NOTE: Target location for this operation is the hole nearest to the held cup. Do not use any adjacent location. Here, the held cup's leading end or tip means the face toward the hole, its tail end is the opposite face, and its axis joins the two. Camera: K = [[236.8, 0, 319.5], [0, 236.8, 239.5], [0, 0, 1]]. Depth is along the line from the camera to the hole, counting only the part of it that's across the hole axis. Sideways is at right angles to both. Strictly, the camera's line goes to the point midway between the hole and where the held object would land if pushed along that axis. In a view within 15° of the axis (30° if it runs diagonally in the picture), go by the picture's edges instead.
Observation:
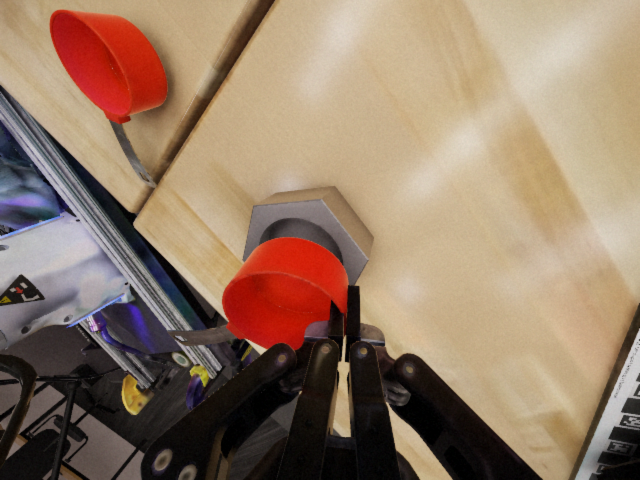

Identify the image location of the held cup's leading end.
x=297, y=277

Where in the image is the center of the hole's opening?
x=299, y=260

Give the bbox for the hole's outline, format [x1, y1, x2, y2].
[258, 217, 343, 296]

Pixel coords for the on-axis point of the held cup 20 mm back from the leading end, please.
x=289, y=299

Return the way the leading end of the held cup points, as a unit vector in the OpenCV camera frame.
[0.16, -0.56, 0.81]

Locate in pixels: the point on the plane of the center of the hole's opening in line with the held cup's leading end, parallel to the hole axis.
x=310, y=258

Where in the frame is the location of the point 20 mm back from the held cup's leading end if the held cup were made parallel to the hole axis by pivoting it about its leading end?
x=285, y=296

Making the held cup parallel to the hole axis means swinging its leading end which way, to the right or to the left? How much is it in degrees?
11° right

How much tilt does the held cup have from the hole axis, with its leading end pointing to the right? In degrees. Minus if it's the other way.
-11

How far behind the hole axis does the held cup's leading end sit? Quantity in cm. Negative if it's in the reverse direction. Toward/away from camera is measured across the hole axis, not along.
-0.76

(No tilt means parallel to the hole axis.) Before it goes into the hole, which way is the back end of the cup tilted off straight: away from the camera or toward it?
The back end is tilted 3° away from the camera.

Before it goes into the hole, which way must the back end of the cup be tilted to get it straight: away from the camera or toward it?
The back end must be tilted 3° toward the camera.

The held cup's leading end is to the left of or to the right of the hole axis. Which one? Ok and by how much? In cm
0.66 cm right

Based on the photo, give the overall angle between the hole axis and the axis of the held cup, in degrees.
11
